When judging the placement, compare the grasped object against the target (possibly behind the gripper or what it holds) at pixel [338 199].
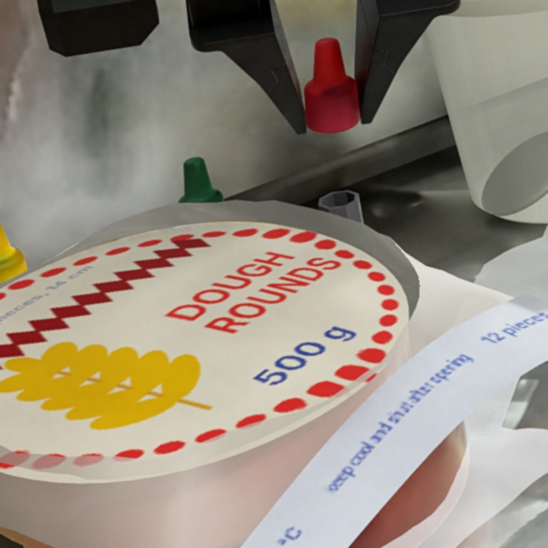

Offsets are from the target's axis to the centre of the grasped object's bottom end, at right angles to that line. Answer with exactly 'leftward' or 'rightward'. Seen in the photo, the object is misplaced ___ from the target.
rightward
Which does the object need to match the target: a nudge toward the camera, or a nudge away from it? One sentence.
It needs a nudge away from the camera.
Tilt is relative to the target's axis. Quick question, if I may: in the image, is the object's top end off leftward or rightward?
It is off 3.2° rightward.
